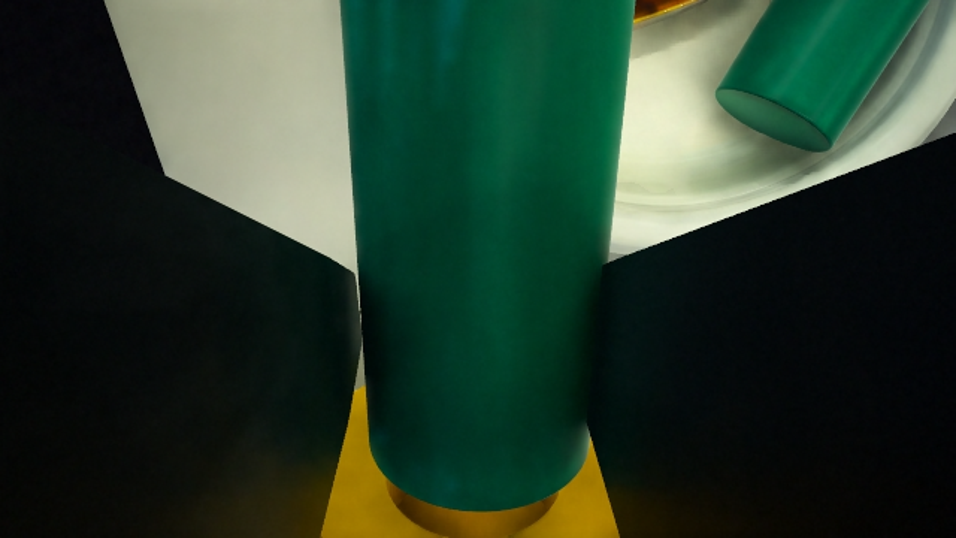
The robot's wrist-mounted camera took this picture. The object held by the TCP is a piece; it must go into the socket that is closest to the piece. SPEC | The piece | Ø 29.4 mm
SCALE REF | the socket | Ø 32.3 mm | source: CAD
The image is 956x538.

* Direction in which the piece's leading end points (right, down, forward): [-0.01, 0.92, 0.39]
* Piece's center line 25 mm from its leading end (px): [482, 262]
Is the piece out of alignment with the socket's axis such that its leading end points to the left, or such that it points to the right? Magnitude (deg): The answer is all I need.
0°
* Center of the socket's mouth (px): [473, 467]
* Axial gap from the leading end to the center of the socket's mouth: 26 mm
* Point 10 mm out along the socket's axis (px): [474, 424]
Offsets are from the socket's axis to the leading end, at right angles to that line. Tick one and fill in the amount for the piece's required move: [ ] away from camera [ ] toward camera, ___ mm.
Away from camera, 21 mm
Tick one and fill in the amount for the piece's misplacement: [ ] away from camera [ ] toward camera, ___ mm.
Toward camera, 21 mm
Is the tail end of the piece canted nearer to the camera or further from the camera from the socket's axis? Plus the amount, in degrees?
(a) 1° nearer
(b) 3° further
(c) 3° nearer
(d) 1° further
b
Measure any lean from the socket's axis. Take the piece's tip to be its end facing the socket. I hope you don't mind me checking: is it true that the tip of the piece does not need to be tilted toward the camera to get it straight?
Yes
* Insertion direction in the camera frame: [-0.02, 0.89, 0.45]
